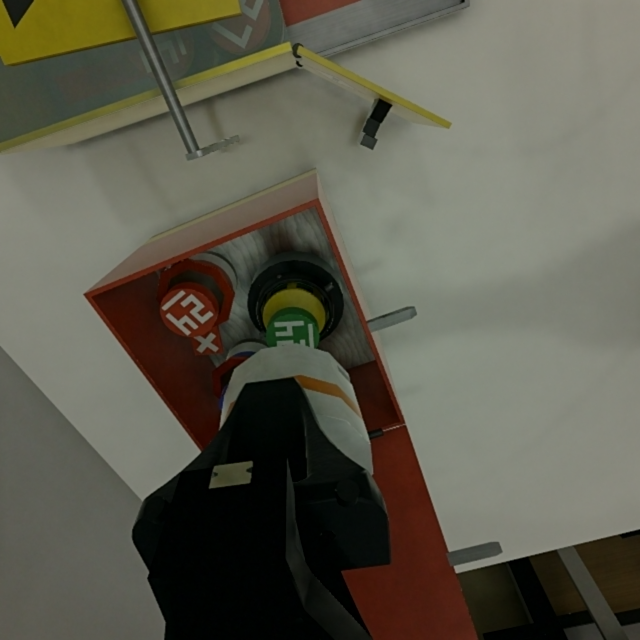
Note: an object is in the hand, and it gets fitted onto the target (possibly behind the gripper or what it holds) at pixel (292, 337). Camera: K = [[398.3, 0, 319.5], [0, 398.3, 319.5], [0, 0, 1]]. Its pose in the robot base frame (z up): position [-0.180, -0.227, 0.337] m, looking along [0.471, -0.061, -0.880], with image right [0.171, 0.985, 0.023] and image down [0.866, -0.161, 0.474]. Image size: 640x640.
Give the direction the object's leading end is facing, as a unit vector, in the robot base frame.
[0.00, -0.10, -1.00]

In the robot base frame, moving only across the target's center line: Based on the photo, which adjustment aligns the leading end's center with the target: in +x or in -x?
-x

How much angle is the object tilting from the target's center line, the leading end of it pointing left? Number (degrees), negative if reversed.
6

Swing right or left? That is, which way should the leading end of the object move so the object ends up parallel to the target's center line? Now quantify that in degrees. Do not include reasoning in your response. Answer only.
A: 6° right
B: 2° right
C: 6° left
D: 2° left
A

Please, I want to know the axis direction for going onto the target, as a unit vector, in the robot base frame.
[0.00, 0.00, -1.00]

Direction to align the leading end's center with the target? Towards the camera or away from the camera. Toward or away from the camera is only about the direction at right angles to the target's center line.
Towards

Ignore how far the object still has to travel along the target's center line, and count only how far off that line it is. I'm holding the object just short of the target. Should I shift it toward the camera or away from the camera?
I should shift it toward the camera.

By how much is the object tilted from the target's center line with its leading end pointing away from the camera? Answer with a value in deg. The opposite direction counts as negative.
1

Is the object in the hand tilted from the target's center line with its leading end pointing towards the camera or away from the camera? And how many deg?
1° away

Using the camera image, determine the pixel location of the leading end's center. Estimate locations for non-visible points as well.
(289, 397)

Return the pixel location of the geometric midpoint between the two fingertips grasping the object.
(291, 451)

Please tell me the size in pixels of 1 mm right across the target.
1.6

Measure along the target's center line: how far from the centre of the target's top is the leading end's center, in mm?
51.8 mm

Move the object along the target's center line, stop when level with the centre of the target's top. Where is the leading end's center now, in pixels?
(293, 343)
